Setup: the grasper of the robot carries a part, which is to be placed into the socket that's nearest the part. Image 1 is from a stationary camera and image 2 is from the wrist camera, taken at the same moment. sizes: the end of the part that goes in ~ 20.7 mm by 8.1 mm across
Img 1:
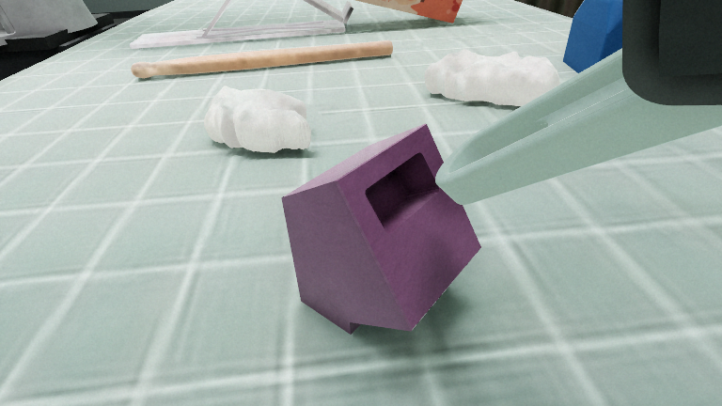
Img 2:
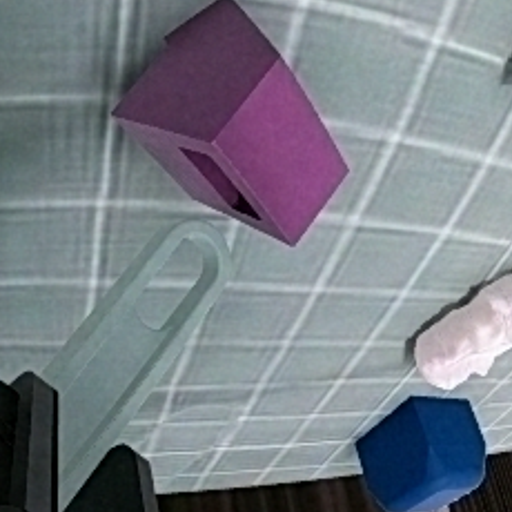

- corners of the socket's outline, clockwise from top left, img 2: (175, 144), (210, 155), (264, 223), (231, 208)
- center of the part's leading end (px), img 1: (451, 175)
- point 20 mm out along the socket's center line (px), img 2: (169, 251)
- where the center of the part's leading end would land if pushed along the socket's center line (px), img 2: (235, 203)
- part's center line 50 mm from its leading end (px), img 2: (84, 400)
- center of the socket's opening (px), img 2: (221, 184)
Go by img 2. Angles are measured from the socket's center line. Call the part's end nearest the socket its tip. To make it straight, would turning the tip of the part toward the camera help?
Yes
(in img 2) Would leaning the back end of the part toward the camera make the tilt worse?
Yes
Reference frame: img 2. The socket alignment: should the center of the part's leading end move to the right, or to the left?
left
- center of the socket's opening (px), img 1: (405, 190)
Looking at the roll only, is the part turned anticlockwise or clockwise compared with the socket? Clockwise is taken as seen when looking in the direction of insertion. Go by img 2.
anticlockwise
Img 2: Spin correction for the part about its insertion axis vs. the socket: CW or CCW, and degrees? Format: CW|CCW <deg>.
CW 14
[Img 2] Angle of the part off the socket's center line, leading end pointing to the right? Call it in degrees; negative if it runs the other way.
-1
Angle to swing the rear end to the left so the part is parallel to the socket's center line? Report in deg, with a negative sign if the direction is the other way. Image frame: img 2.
1
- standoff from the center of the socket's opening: 0.90 cm
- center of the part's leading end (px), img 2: (213, 231)
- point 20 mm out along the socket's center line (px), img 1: (471, 175)
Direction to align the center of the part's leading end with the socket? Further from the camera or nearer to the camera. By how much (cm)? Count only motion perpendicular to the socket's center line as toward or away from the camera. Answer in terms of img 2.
nearer, 0.63 cm
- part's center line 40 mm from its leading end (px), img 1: (608, 105)
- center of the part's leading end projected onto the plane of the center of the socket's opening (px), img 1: (424, 182)
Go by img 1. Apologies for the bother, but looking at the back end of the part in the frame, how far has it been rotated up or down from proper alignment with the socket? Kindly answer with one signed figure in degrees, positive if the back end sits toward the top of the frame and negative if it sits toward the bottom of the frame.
+7°
